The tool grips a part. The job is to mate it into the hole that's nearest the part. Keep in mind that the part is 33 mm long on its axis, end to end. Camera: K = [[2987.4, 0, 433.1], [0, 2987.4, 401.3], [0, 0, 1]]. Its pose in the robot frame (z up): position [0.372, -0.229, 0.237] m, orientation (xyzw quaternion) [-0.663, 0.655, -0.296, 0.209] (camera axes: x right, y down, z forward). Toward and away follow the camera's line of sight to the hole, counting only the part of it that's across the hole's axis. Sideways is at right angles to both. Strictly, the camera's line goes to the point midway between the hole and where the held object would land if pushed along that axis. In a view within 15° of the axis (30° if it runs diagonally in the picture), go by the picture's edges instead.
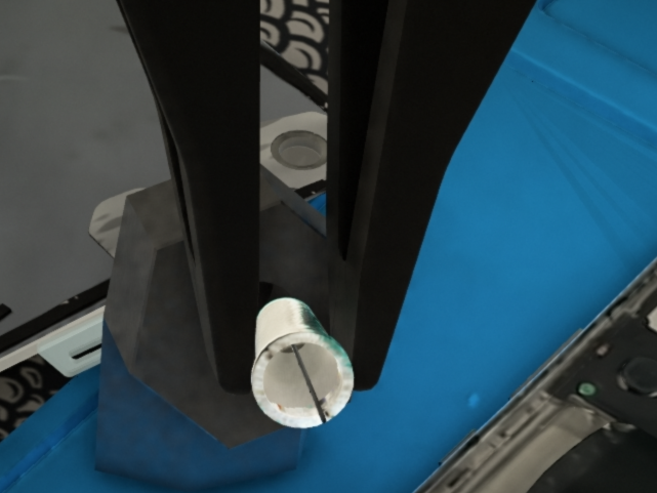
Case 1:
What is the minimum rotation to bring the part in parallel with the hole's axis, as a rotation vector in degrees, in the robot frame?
[3, 0, 5]
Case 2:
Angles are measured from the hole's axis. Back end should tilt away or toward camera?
away
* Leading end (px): [285, 325]
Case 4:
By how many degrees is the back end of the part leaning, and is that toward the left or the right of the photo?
4°, toward the left.
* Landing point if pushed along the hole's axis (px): [257, 282]
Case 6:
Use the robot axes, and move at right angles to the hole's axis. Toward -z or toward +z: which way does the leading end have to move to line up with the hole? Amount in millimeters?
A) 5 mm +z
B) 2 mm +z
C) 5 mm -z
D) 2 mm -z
C
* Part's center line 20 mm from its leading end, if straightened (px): [318, 378]
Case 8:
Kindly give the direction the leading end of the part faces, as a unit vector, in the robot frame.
[0.87, 0.06, -0.49]
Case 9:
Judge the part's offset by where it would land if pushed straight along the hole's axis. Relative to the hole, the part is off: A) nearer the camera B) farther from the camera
A
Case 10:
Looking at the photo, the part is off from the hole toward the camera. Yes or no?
Yes
